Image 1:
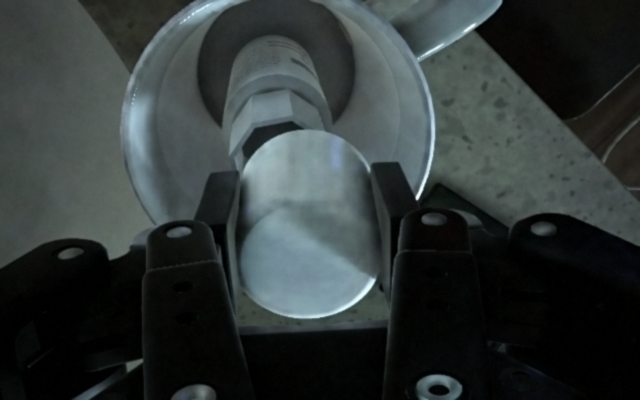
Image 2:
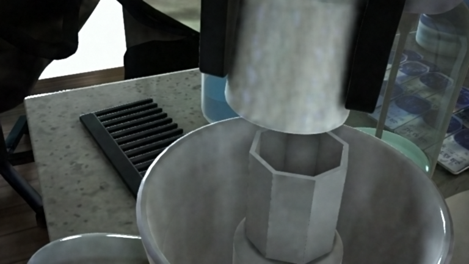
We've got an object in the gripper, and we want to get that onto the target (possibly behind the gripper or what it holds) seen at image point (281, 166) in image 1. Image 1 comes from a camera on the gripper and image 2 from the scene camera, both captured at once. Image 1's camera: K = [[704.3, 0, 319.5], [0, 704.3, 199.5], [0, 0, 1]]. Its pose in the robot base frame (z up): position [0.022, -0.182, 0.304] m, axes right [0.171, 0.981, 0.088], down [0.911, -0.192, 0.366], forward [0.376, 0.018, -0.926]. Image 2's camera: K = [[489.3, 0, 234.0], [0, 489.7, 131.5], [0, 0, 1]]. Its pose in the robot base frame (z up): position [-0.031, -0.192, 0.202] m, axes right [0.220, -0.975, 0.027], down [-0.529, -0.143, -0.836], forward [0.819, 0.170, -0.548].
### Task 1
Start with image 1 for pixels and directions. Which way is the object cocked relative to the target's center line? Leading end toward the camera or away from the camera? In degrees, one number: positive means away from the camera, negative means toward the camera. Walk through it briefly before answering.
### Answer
If it were straight, the object would be seen about 21° from end-on
It's seen about 27° from end-on
Its back end leans 27 - 21 = 6° away from the camera, so its leading end points toward the camera
So: -6
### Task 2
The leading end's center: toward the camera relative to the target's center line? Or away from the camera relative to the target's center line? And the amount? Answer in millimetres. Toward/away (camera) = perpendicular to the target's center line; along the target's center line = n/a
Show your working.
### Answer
Image 1: leading end at (307, 188), target at (281, 166)
Image 2: leading end at (285, 106), target at (299, 148)
Let g be the gap along the axis, d the offset away from image 1's camera, and s the offset to the right in image 1
s ≈ 5.6 mm
In image 1 it looks 6.4 mm out along the axis: 0.32 g + 0.95 d - 0.04 s = 6.4
In image 2 it looks 10.9 mm out along the axis: 0.82 g + 0.56 d + 0.04 s = 10.9
Solving: g = 10.7 mm, d = 3.4 mm
So: 3.4 mm away
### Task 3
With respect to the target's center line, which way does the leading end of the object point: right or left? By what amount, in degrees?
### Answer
4 degrees right
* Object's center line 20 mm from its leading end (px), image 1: (307, 227)
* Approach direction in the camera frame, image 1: [-0.09, -0.37, 0.93]
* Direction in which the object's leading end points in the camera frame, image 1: [-0.03, -0.48, 0.88]
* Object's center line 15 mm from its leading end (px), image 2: (295, 55)
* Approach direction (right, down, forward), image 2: [-0.03, 0.84, 0.55]
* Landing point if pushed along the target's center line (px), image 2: (282, 138)
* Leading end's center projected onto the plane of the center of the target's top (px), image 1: (304, 174)
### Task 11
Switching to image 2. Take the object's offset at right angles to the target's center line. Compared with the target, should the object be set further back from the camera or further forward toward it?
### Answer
Further forward
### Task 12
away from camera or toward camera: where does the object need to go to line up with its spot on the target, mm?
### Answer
toward camera, 3.9 mm
